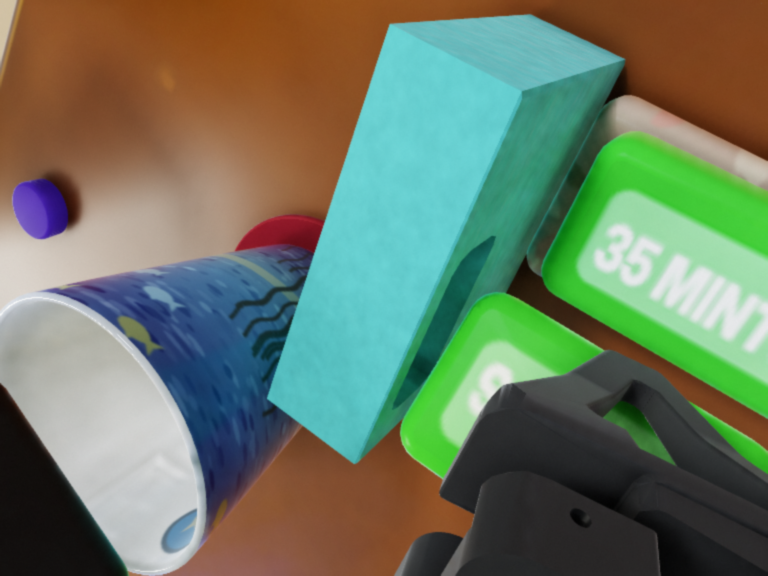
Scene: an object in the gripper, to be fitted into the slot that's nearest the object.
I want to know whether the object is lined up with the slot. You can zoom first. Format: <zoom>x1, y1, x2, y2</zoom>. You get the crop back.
<zoom>260, 150, 640, 530</zoom>
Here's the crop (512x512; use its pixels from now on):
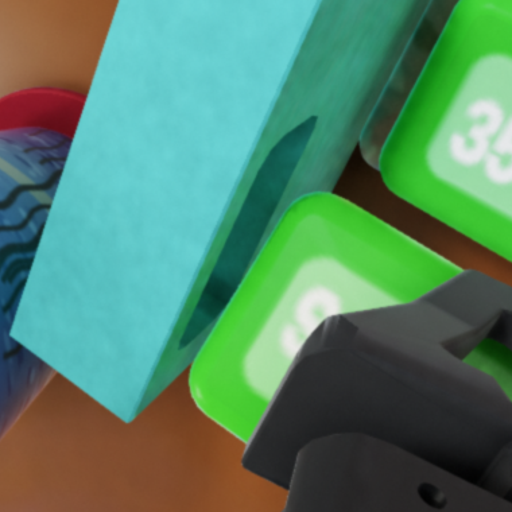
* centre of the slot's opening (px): (246, 236)
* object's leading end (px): (245, 285)
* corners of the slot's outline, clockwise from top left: (270, 144), (325, 106), (227, 307), (170, 360)
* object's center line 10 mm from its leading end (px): (288, 312)
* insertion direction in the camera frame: [-0.80, -0.52, 0.30]
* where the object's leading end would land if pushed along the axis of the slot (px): (224, 270)
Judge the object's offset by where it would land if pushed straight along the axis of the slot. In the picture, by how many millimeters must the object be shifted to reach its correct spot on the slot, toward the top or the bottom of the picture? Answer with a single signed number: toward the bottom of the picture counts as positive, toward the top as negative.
-8.1 mm
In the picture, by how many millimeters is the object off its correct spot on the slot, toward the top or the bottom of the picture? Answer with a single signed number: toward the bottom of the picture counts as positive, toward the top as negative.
+8.1 mm
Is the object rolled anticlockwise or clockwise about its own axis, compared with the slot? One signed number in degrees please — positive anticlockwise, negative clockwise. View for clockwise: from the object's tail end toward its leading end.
-28
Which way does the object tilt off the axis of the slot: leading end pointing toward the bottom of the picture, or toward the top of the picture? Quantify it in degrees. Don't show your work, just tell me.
0°
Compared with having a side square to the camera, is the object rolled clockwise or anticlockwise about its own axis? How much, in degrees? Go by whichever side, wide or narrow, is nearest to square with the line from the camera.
anticlockwise, 8°
